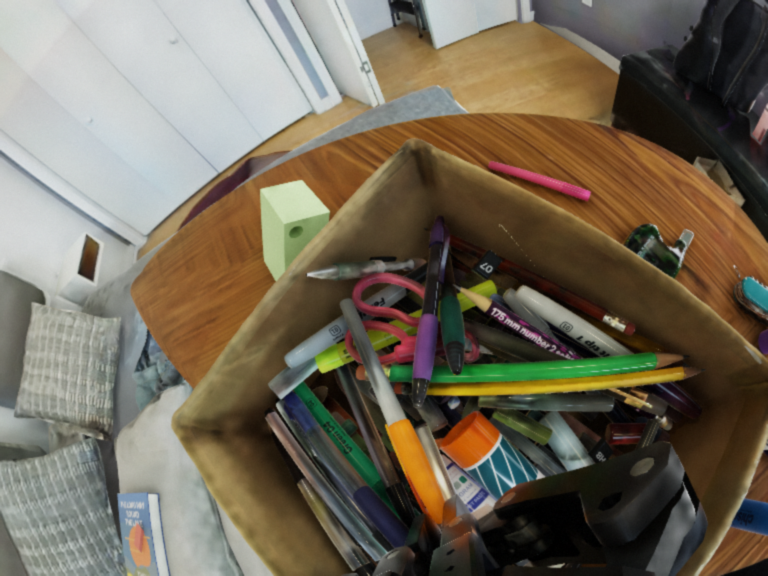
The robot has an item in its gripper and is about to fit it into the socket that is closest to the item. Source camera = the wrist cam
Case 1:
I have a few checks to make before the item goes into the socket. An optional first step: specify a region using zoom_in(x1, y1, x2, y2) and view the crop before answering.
zoom_in(240, 200, 390, 350)
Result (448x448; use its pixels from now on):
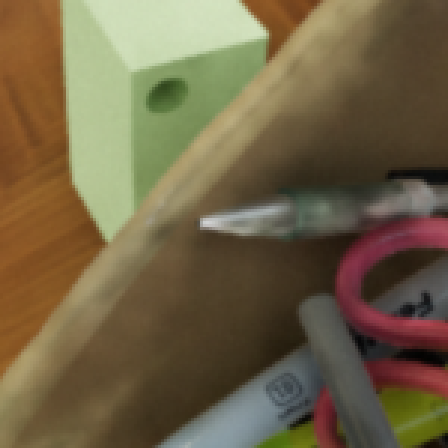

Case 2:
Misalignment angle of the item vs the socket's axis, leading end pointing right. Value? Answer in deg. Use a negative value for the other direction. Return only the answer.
12

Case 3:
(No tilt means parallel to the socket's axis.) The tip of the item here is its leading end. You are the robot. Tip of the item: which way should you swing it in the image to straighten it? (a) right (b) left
b

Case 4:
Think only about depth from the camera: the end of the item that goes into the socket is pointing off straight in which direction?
Away from the camera

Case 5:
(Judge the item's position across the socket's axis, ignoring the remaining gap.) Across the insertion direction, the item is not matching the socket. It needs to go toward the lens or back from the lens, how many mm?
Toward the lens, 3.1 mm.

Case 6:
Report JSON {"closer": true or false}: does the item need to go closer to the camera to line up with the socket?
{"closer": true}

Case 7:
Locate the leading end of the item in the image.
[316, 306]

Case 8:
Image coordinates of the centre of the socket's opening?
[167, 96]

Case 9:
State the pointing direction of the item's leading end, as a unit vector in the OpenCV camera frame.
[-0.37, -0.74, 0.56]

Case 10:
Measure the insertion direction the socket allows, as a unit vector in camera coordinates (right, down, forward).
[-0.57, -0.67, 0.48]

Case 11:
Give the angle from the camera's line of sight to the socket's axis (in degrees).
45°

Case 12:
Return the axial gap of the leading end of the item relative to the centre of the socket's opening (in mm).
65.7 mm

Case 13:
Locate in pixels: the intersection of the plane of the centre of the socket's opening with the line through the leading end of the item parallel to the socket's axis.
[170, 105]
